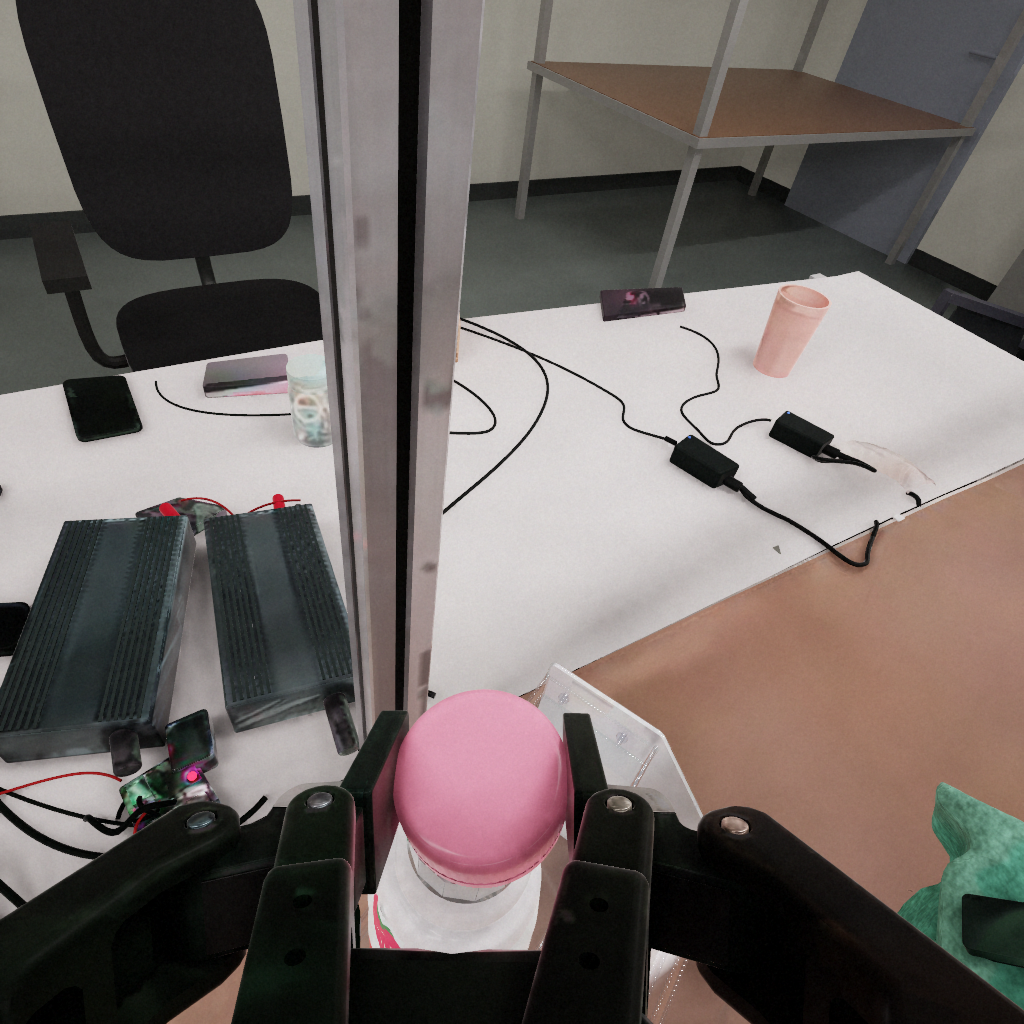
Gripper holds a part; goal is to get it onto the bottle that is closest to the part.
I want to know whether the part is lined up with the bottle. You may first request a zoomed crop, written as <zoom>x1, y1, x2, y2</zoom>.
<zoom>350, 714, 660, 1024</zoom>
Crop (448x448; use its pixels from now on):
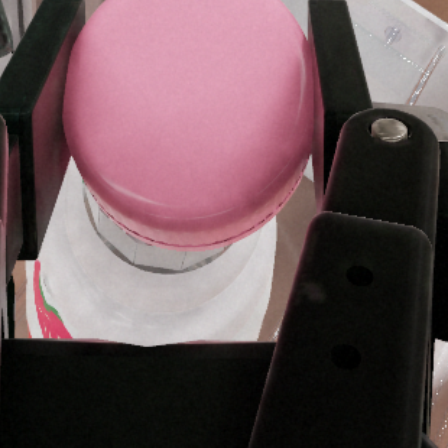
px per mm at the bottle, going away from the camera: 5.5
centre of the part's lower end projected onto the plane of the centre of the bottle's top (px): (179, 173)
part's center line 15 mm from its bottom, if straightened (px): (203, 75)

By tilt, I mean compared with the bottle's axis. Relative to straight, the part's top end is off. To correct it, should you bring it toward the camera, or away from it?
away

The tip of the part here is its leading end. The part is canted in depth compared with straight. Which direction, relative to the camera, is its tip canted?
Away from the camera
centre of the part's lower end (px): (194, 113)
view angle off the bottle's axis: 20 degrees

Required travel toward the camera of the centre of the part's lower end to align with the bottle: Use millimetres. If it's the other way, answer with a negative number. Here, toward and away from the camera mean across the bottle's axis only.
-4.0

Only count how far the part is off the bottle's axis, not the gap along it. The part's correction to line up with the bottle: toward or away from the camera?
Away
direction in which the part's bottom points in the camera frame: [0.01, 0.64, 0.77]
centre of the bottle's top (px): (175, 149)
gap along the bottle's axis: 29.2 mm
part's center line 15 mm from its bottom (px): (189, 83)

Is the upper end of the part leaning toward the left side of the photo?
Yes

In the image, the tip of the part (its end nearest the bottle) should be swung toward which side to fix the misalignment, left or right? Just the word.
left
